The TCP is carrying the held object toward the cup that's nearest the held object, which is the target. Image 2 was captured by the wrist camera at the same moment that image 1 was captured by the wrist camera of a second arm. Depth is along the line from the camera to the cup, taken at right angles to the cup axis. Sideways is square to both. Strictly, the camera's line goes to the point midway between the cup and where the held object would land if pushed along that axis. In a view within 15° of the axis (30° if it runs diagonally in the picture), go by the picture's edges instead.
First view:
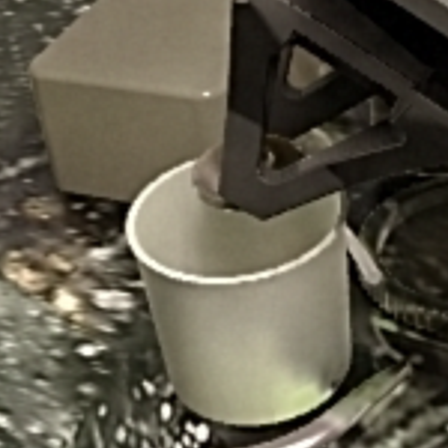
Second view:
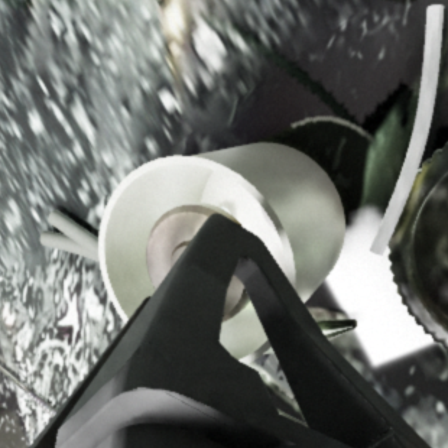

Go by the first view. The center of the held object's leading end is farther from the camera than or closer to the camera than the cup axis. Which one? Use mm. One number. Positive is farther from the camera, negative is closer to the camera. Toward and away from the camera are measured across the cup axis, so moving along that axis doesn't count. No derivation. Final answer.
+7.0
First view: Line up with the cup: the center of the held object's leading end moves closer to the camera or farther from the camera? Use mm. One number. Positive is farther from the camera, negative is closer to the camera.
-7.0
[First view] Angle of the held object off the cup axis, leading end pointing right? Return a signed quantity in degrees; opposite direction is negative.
+1.9
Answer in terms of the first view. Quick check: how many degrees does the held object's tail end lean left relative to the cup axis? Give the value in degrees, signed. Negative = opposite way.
+1.9
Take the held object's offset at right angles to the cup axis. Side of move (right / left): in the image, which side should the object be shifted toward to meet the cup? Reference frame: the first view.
Left
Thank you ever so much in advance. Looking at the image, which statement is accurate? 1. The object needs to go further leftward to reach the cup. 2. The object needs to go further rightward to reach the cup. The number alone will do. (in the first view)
1
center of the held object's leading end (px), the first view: (250, 179)
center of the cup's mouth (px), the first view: (236, 212)
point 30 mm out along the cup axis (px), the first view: (223, 118)
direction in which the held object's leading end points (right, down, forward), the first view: [0.07, 0.67, 0.74]
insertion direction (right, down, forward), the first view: [0.03, 0.67, 0.74]
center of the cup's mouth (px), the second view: (190, 269)
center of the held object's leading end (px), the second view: (205, 262)
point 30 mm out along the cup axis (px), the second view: (126, 306)
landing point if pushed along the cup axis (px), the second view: (214, 256)
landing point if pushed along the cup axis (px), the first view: (252, 194)
